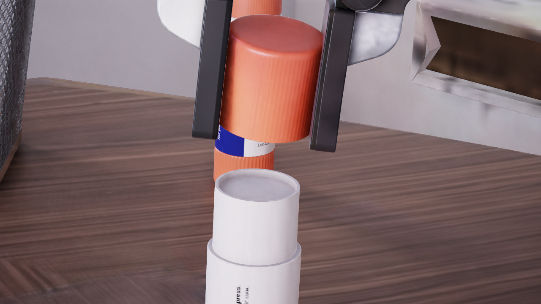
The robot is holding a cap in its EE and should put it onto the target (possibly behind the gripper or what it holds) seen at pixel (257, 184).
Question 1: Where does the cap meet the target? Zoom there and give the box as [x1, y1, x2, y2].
[120, 4, 420, 304]
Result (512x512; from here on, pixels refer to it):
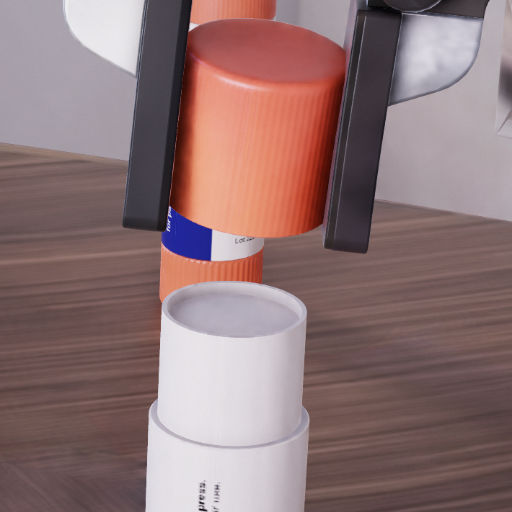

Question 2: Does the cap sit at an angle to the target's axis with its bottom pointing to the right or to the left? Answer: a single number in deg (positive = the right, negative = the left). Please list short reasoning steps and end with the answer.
Bottom at [245, 198]
20 mm back along its center line: [263, 82]
If it were straight, that would be at [251, 77]
The difference has a component of 12.1 px to the right
At about 6.52 px/mm, that's 12.1 / 6.52 = 1.9 mm
Its top leans asin(1.9 / 20) = 5° that way, so its bottom points to the left
Answer: -5

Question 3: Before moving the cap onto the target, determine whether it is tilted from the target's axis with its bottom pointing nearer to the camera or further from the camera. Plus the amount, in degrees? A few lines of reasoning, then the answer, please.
If it were straight, the cap would be seen about 69° from end-on
It's seen about 64° from end-on
Its top leans 69 - 64 = 5° nearer to the camera, so its bottom points further from the camera
Answer: 5° further

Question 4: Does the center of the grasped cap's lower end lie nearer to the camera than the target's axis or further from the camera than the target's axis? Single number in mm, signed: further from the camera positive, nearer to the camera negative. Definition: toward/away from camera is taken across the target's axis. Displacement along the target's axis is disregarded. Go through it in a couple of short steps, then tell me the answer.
Bottom at [245, 198], target at [234, 308]
Gap along the axis ≈ 22.8 mm
Pushed straight on, it lands at [238, 331]
Its miss has a component of 23.1 px nearer to the camera
Scale that way ≈ 2.44 px/mm
Offset = 23.1 / 2.44 = 9.5 mm
Answer: -9.5

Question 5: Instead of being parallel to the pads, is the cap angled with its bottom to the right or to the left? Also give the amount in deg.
1° left
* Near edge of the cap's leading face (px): [242, 237]
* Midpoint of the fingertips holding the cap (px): [245, 224]
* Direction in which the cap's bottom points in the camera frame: [-0.14, 0.88, 0.45]
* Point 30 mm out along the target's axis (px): [242, 135]
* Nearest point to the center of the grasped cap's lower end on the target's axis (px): [240, 177]
